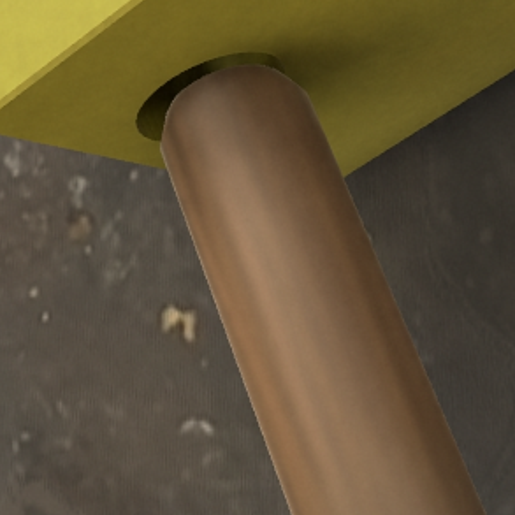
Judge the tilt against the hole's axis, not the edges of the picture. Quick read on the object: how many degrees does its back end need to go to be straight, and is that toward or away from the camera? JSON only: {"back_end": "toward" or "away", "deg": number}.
{"back_end": "away", "deg": 4}
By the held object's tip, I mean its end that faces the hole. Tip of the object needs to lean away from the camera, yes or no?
No
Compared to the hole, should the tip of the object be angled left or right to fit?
Left.
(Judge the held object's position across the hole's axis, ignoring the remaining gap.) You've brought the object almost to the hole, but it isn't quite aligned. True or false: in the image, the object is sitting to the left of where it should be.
False
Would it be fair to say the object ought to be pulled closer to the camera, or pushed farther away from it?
pushed
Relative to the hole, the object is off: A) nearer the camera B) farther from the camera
A
